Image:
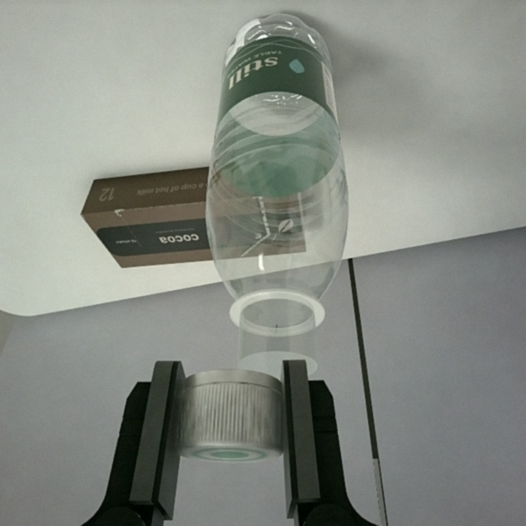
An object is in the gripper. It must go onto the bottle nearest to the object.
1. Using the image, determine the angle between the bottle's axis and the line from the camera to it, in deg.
68.7°

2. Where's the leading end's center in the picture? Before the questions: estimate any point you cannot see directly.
(233, 385)

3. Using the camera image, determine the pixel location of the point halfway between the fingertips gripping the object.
(231, 393)

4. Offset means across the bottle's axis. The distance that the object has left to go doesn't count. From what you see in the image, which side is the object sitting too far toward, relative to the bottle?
The left

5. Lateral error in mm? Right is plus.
-13.5 mm

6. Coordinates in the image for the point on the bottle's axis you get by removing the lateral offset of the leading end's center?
(277, 387)

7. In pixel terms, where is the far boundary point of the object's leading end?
(234, 399)

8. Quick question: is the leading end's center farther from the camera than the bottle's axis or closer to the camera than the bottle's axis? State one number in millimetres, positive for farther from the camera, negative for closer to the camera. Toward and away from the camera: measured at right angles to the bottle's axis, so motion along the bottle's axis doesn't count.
-1.1

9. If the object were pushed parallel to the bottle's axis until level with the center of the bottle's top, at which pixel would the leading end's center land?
(234, 365)

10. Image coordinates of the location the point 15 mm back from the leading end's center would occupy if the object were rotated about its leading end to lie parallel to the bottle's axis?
(230, 437)

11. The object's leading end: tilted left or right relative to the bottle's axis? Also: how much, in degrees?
Left, 0.2°

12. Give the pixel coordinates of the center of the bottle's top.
(277, 367)

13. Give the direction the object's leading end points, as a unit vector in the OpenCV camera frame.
[0.01, -0.83, 0.55]

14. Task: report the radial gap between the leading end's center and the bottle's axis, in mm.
13.6 mm

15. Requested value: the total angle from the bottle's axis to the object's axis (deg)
1.5°
